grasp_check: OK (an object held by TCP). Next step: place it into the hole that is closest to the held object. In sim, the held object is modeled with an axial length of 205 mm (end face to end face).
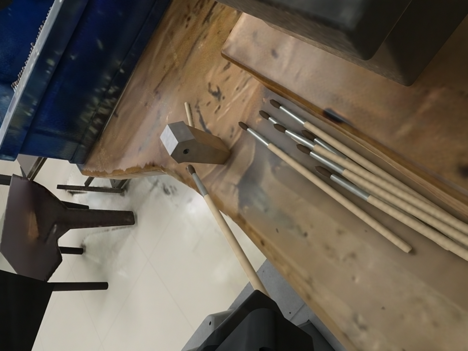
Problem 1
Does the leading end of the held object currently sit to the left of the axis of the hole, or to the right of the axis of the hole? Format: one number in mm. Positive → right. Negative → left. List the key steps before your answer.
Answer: Leading end at (188, 164), hole at (186, 151)
Gap along the axis ≈ 15.8 mm
Pushed straight in, it lands at (182, 154)
Its miss has a component of 4.8 px left
Scale that way ≈ 1.03 px/mm
Offset = 4.8 / 1.03 = 4.7 mm
So: -4.7

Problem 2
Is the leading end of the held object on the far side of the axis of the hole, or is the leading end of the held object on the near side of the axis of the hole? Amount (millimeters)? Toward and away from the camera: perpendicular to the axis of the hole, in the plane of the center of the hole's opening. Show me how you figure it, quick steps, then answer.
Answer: Leading end at (188, 164), hole at (186, 151)
Gap along the axis ≈ 15.8 mm
Pushed straight in, it lands at (182, 154)
Its miss has a component of 0.2 px to the far side
Scale that way ≈ 0.69 px/mm
Offset = 0.2 / 0.69 = 0.3 mm
So: Far side, 0.3 mm

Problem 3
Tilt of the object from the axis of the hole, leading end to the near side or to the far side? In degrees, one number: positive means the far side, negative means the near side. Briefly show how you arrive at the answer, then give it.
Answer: Leading end at (188, 164)
50 mm back along its center line: (206, 195)
If it were straight, that would be at (211, 203)
The difference has a component of 8.4 px to the near side
At about 0.63 px/mm, that's 8.4 / 0.63 = 13.3 mm
Its rear end leans asin(13.3 / 50) = 15° that way, so its leading end points to the far side
So: 15

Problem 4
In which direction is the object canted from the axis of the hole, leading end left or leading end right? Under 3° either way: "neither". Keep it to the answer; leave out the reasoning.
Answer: neither
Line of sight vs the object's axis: 35°
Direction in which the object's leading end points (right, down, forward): [-0.40, -0.53, 0.75]
